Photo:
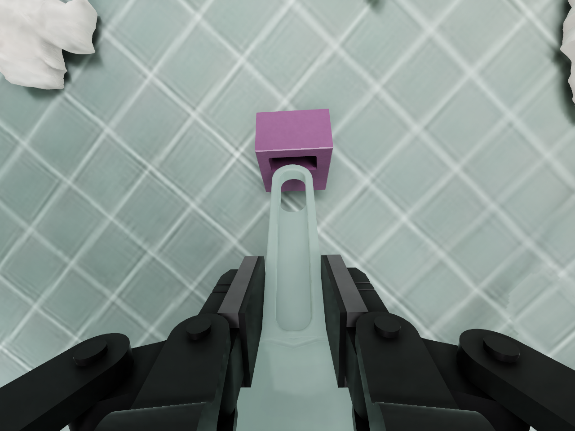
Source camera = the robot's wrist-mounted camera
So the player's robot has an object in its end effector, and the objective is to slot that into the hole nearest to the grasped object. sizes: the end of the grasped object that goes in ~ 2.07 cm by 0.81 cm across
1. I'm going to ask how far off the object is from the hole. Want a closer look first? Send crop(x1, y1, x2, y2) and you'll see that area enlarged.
crop(170, 110, 380, 320)
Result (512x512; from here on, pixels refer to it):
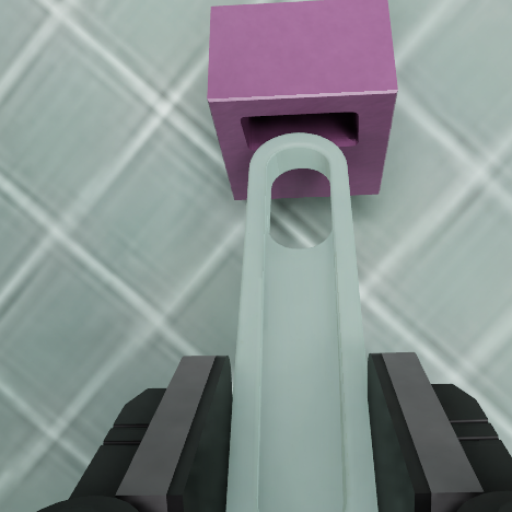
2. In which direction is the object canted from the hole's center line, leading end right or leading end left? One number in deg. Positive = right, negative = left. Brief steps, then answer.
Leading end at [300, 143]
50 mm back along its center line: [301, 353]
If it were straight, that would be at [308, 369]
The difference has a component of 5.9 px left
At about 5.56 px/mm, that's 5.9 / 5.56 = 1.1 mm
Its tail end leans asin(1.1 / 50) = 1° that way, so its leading end points right
So: +1
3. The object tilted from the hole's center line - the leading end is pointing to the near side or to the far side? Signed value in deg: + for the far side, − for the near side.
+10
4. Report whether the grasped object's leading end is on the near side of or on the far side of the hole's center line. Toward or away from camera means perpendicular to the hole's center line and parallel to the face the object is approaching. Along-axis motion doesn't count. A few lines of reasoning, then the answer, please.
Leading end at [300, 143], hole at [301, 132]
Gap along the axis ≈ 1.1 mm
Pushed straight in, it lands at [300, 139]
Its miss has a component of 7.1 px to the far side
Scale that way ≈ 2.67 px/mm
Offset = 7.1 / 2.67 = 2.7 mm
So: Far side
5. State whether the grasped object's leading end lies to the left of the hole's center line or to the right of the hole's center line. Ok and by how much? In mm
Left, 0.2 mm
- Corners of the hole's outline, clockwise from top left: [239, 117], [360, 111], [357, 145], [246, 150]
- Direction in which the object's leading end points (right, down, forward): [0.01, -0.83, 0.56]
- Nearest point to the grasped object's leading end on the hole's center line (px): [301, 136]
